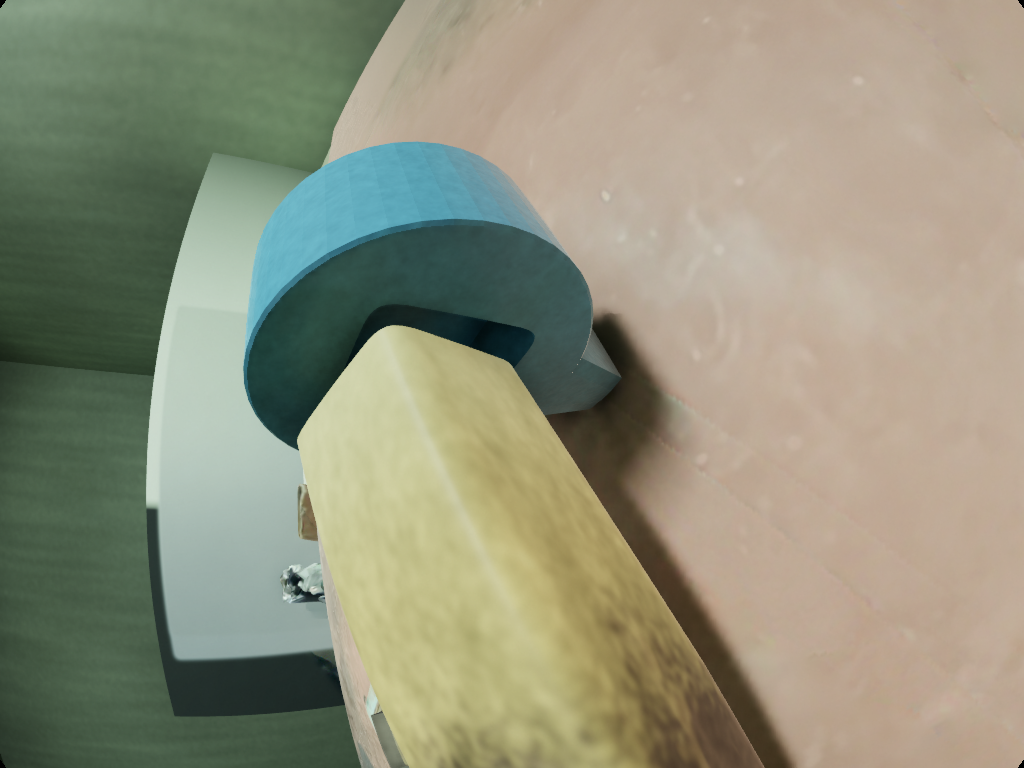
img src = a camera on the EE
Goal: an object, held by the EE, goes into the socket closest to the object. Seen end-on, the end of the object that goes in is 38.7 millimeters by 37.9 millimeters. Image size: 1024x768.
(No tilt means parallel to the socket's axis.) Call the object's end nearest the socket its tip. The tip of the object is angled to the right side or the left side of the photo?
It is angled to the left side.

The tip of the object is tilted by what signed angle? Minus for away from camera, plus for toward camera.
+2°

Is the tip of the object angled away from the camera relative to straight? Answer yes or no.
no

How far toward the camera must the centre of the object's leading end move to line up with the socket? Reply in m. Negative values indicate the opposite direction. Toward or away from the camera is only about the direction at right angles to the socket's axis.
-0.0032

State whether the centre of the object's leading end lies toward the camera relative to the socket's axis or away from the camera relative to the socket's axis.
Toward

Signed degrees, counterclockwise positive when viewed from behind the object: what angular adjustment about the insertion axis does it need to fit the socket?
+16

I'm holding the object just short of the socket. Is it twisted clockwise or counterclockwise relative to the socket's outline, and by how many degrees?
Clockwise, 16 degrees.

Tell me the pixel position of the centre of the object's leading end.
[403, 395]

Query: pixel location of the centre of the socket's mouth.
[428, 378]

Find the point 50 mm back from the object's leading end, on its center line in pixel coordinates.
[508, 622]

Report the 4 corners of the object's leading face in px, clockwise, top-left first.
[382, 312], [511, 357], [418, 447], [291, 435]

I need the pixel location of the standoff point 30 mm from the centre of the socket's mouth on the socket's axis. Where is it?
[466, 500]

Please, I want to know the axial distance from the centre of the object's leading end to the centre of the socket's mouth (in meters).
0.0048 m

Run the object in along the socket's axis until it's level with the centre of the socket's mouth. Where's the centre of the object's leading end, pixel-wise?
[399, 377]
